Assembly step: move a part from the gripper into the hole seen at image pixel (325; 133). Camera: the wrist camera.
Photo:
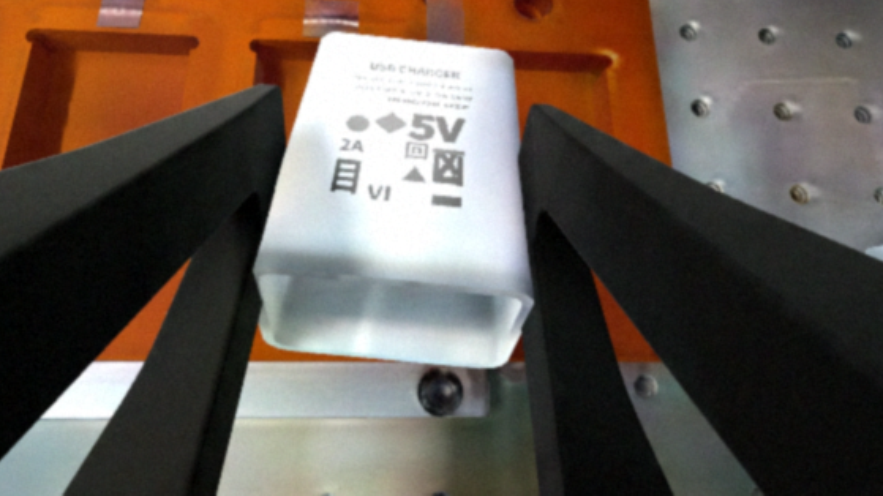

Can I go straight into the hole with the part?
No. Tilt the part's top 23° down in the image, pivoting on its bottom. Turn it 5° counterclockwise, as seen from its top. Shift the part 15.9 mm left and 26.3 mm up in the image. Then slide it straight in.
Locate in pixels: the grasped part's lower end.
(399, 226)
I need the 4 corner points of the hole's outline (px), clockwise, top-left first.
(250, 37), (411, 45), (409, 239), (227, 235)
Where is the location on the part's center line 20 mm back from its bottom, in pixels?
(406, 148)
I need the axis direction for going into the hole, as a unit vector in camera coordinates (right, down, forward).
[-0.09, 0.31, 0.95]
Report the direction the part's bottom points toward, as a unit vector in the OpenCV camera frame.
[-0.09, 0.65, 0.75]
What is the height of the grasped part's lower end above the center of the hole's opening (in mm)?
27.2 mm
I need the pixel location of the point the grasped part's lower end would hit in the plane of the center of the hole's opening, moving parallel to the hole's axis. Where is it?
(393, 250)
